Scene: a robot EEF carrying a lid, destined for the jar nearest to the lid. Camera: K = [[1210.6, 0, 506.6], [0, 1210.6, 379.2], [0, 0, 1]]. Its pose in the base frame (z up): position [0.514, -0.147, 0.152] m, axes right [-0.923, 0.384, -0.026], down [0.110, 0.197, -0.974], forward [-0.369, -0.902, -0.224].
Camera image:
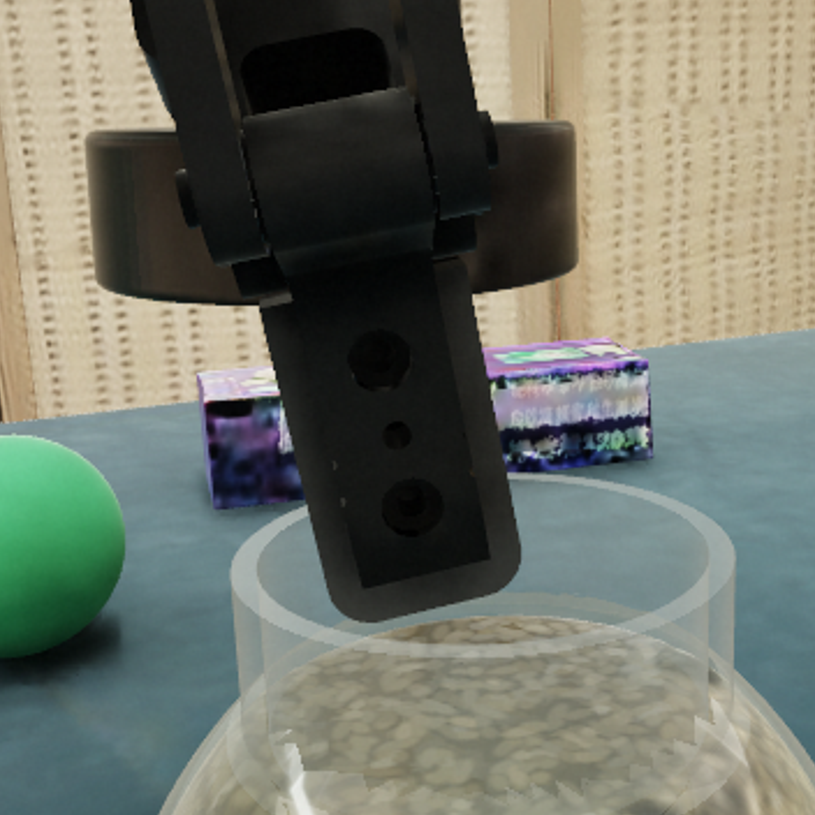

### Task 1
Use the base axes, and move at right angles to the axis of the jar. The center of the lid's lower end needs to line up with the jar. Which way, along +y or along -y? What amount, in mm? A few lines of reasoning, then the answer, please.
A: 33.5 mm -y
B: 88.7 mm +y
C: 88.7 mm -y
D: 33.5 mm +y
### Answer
Move right ≈ 16.6 mm, along [-0.95, 0.30, 0.00]
Move farther from the camera ≈ -30.0 mm, along [-0.30, -0.95, 0.00]
y: 16.6 × 0.3 + -30.0 × -0.95 = 33.5 mm
Answer: D
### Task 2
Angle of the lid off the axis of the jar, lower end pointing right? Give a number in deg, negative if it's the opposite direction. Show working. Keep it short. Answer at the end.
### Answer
Lower end at [343, 269]
10 mm back along its center line: [339, 197]
If it were straight, that would be at [338, 197]
The difference has a component of 0.5 px right
At about 7.33 px/mm, that's 0.5 / 7.33 = 0.1 mm
Its top leans asin(0.1 / 10) = 1° that way, so its lower end points left
Answer: -1
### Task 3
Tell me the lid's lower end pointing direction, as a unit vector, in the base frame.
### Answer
[0.01, 0.00, -1.00]
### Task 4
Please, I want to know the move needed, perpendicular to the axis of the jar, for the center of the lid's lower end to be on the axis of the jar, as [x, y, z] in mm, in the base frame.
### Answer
[-6.9, 33.6, 0.0]
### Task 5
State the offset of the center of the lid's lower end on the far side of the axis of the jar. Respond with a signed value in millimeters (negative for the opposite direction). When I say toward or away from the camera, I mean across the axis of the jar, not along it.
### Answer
+30.0
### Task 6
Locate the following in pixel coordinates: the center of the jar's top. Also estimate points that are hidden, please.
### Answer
[484, 547]
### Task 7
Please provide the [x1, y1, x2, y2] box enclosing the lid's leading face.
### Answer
[95, 243, 577, 307]
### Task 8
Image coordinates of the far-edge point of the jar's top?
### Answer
[469, 473]
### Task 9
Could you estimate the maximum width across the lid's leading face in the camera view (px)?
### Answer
483
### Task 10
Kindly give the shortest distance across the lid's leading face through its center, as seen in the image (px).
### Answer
62
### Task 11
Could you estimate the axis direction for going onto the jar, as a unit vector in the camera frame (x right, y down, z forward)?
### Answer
[0.03, 0.97, 0.22]
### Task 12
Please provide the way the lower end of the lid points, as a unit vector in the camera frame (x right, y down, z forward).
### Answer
[0.02, 0.98, 0.22]
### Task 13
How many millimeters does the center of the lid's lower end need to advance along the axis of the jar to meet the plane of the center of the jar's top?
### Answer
30.7 mm
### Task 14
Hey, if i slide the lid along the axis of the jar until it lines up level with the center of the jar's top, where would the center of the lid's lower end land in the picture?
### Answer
[354, 480]
